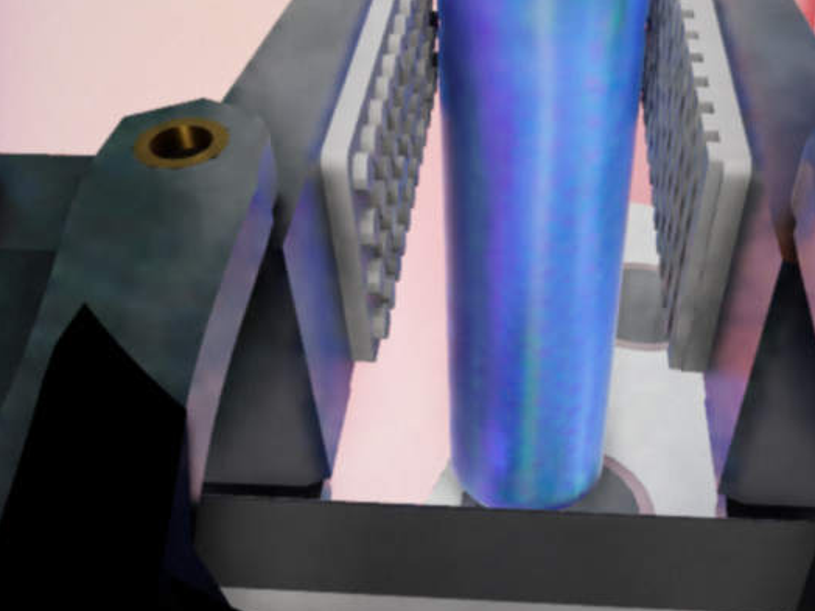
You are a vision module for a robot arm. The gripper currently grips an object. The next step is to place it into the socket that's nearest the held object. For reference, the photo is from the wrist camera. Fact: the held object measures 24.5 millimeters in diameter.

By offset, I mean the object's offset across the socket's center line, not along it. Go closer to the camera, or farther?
Closer.

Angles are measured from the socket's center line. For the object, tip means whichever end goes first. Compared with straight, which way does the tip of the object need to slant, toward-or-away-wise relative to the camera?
Away from the camera

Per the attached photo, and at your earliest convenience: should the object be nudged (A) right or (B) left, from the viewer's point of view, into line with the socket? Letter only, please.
A
